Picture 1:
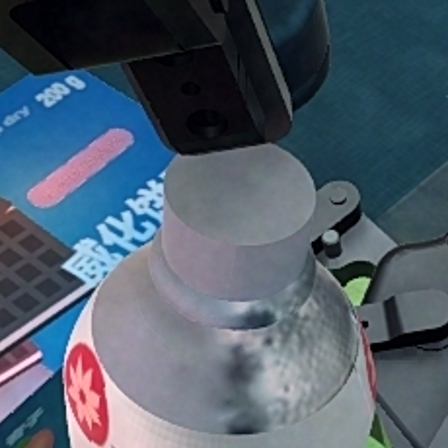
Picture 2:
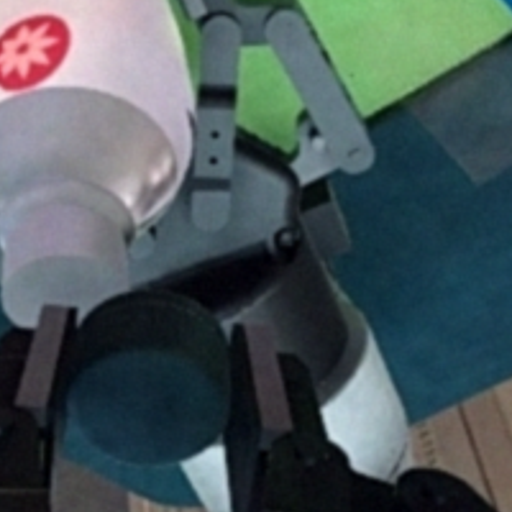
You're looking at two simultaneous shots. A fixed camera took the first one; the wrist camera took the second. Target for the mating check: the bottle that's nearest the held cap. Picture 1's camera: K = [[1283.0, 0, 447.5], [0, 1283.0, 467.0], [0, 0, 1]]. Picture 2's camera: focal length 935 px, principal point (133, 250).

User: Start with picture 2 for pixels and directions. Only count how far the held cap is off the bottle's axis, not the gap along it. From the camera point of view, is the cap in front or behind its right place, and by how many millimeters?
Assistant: Behind, 1.0 mm
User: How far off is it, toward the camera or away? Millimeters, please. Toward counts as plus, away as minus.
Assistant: -1.0 mm
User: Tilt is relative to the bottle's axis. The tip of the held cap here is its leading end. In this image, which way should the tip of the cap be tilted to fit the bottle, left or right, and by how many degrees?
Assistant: Left, 5.2 degrees
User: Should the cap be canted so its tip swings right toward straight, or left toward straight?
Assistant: Left
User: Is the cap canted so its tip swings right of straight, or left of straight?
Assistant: Right
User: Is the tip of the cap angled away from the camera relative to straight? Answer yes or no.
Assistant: yes
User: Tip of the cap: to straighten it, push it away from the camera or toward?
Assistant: Toward
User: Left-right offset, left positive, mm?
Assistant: -17.2 mm
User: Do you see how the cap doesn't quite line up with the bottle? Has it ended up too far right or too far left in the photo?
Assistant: It's ended up too far right.
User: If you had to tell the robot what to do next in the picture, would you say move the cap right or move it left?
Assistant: I'd say move it left.
